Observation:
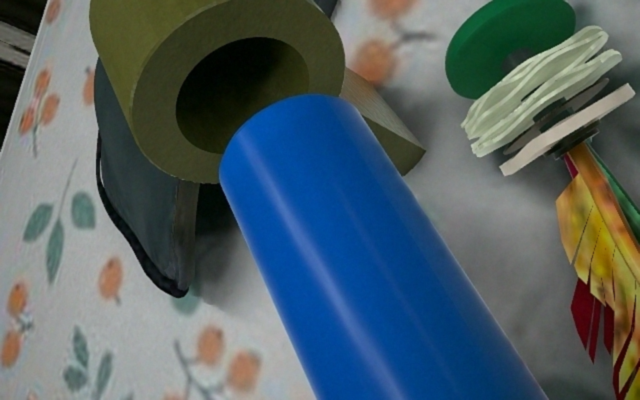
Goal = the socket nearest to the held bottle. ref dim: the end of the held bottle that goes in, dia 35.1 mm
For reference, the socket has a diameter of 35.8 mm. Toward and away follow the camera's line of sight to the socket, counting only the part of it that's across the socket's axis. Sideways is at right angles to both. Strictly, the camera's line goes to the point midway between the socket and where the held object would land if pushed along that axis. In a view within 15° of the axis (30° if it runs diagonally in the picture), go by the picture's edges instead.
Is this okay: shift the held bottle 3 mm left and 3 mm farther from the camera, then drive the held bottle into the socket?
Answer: Not yet. Tilt the held bottle's back end 3 deg right and 5 deg closer to the camera, pivoting on its leading end. Then make that move, and guide it straight in.
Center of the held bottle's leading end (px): [288, 146]
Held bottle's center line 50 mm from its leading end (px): [392, 335]
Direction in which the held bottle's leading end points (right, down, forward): [-0.41, -0.75, 0.52]
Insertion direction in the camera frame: [-0.44, -0.68, 0.59]
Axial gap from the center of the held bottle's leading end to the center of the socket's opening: 24 mm
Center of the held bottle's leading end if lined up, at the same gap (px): [283, 160]
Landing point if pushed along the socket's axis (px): [249, 84]
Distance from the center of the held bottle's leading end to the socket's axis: 4 mm
